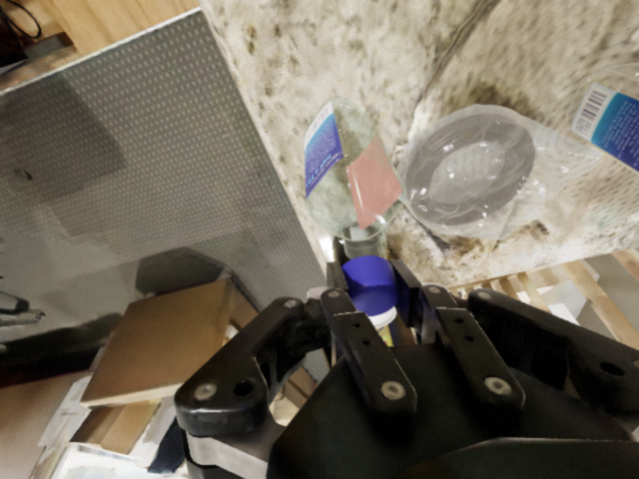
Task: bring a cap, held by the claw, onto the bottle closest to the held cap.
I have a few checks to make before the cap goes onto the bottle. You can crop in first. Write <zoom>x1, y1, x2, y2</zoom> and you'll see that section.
<zoom>300, 210, 420, 330</zoom>
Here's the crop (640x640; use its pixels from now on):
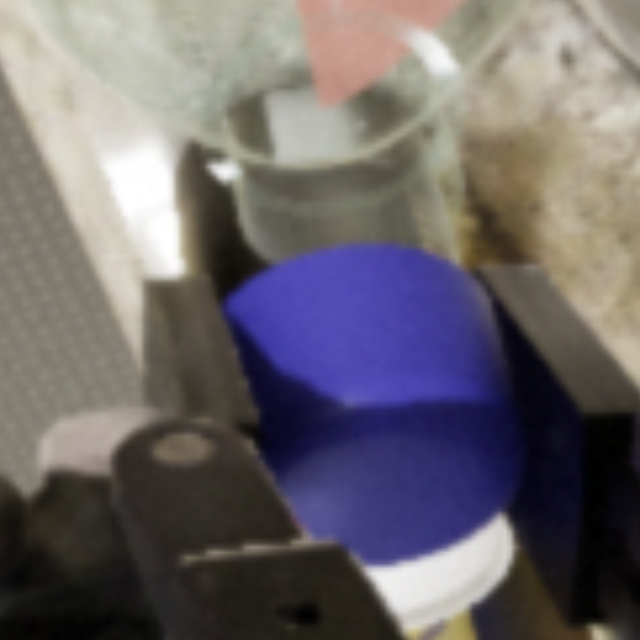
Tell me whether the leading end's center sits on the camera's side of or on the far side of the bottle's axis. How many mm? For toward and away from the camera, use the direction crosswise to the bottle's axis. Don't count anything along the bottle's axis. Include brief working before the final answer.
Leading end at (346, 342), bottle at (351, 202)
Gap along the axis ≈ 17.0 mm
Pushed straight on, it lands at (322, 227)
Its miss has a component of 18.4 px away from the camera
Scale that way ≈ 6.1 px/mm
Offset = 18.4 / 6.1 = 3.0 mm
=> 3.0 mm to the far side
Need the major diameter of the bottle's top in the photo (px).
229
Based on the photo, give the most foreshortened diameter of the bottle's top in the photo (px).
158
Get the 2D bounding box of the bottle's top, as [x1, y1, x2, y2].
[239, 117, 465, 280]
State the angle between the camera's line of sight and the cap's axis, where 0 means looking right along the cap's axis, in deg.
52
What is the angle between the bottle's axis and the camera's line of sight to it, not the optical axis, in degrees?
46
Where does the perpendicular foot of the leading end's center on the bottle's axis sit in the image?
(378, 316)
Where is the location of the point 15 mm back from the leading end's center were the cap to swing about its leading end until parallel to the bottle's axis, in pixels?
(370, 457)
